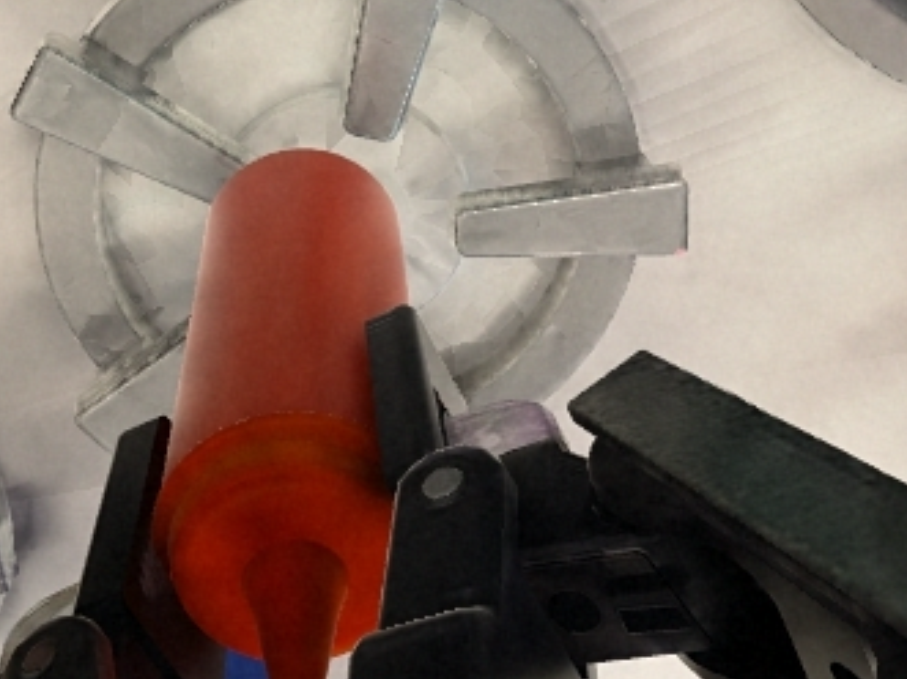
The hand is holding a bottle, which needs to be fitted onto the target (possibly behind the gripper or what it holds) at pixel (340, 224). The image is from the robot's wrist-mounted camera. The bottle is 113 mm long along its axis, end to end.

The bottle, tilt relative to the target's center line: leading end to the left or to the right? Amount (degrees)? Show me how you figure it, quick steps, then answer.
Leading end at (302, 236)
50 mm back along its center line: (300, 382)
If it were straight, that would be at (298, 373)
The difference has a component of 2.1 px to the right
At about 6.84 px/mm, that's 2.1 / 6.84 = 0.3 mm
Its tail end leans asin(0.3 / 50) = 0° that way
So: 0°
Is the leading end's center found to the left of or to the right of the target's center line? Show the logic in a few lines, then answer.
Leading end at (302, 236), target at (340, 224)
Gap along the axis ≈ 34.2 mm
Pushed straight on, it lands at (304, 170)
Its miss has a component of 35.6 px to the left
Scale that way ≈ 4.75 px/mm
Offset = 35.6 / 4.75 = 7.5 mm
So: left
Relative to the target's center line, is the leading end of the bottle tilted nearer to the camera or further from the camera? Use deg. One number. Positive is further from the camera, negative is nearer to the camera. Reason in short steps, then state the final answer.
If it were straight, the bottle would be seen about 24° from end-on
It's seen about 25° from end-on
Its tail end leans 25 - 24 = 1° further from the camera, so its leading end points nearer to the camera
So: -1
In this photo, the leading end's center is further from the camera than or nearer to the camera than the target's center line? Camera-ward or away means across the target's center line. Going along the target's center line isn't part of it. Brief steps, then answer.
Leading end at (302, 236), target at (340, 224)
Gap along the axis ≈ 34.2 mm
Pushed straight on, it lands at (304, 170)
Its miss has a component of 54.3 px nearer to the camera
Scale that way ≈ 4.41 px/mm
Offset = 54.3 / 4.41 = 12.3 mm
So: nearer
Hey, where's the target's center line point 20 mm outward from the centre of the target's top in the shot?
(342, 264)
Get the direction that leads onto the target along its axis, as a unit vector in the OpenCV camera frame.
[-0.02, -0.39, 0.92]
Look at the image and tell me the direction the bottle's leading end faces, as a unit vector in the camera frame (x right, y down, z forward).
[-0.03, -0.42, 0.91]
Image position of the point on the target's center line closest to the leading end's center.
(343, 296)
